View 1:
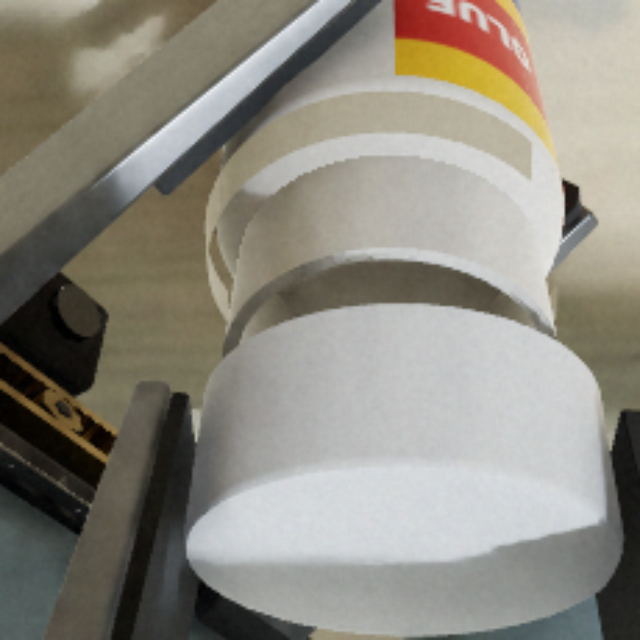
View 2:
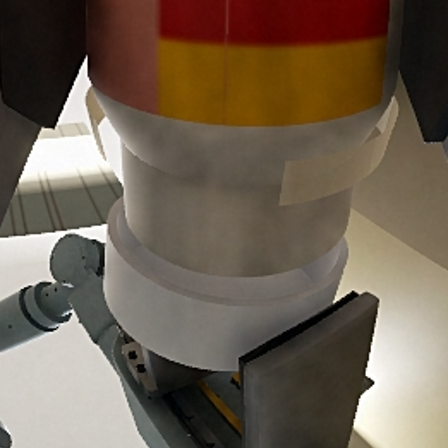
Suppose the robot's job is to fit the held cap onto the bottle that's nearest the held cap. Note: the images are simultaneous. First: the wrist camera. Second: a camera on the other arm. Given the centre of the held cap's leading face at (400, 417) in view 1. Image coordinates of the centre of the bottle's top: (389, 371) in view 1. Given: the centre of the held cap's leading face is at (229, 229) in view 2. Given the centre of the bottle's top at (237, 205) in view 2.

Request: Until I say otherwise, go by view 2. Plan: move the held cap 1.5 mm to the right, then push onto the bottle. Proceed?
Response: No. Tilt the held cap's rear end 7 degrees to the right and 5 degrees away from the viewer, pivoting on its leading end. Then make that move, and guide it straight on.
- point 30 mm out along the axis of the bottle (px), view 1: (390, 578)
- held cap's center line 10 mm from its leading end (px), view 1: (401, 489)
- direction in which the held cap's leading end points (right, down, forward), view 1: [0.03, -0.73, 0.68]
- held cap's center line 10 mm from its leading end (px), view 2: (222, 263)
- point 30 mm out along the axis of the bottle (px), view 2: (233, 301)
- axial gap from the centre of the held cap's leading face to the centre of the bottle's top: 7.0 mm
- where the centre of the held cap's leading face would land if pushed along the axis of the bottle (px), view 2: (230, 203)
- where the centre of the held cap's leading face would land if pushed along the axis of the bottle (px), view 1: (400, 375)
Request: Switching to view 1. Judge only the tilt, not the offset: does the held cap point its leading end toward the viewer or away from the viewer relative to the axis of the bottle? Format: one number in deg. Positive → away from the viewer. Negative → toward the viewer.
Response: -8
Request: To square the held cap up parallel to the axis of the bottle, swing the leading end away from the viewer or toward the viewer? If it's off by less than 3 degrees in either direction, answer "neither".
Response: away
